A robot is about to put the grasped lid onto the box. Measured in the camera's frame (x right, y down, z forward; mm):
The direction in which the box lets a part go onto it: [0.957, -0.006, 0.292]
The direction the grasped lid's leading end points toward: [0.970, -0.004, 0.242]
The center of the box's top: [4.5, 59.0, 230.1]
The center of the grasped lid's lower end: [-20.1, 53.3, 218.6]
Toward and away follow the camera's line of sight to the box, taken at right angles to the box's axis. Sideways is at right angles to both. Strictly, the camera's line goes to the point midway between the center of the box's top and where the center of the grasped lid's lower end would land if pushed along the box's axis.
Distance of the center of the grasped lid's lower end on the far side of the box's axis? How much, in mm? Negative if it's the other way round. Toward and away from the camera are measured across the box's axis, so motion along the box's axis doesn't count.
-5.2
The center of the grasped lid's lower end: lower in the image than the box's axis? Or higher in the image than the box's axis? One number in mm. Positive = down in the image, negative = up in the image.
-4.7
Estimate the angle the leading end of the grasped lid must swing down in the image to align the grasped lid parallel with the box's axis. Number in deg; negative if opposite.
-1
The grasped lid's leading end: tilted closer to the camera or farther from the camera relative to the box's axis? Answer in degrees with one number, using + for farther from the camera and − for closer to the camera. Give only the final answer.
-3
